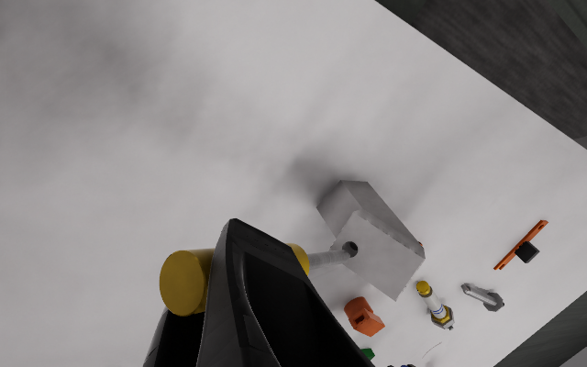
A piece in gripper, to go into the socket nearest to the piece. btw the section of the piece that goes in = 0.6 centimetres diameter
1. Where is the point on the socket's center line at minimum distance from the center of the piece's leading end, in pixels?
[347, 251]
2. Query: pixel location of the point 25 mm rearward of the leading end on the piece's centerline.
[323, 259]
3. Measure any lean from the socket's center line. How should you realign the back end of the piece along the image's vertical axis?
Tilt it down
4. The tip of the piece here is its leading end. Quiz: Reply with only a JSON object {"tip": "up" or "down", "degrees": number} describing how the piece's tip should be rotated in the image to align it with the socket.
{"tip": "up", "degrees": 4.6}
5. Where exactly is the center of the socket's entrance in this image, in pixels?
[349, 249]
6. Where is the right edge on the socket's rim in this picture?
[358, 249]
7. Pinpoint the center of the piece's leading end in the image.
[347, 255]
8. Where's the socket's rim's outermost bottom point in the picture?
[349, 257]
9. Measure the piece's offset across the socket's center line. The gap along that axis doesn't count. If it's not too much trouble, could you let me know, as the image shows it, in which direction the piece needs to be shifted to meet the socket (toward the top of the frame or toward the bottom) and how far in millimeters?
Toward the top of the frame, 2 mm
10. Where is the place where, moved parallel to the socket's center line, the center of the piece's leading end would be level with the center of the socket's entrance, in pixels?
[349, 253]
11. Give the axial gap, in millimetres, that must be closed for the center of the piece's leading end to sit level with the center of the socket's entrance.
Can't tell exactly from nearly end-on: probably 0 to 14 mm. A side view would help.
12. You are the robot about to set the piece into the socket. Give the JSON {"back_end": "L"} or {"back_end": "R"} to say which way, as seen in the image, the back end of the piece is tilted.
{"back_end": "L"}
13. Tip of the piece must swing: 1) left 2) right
1
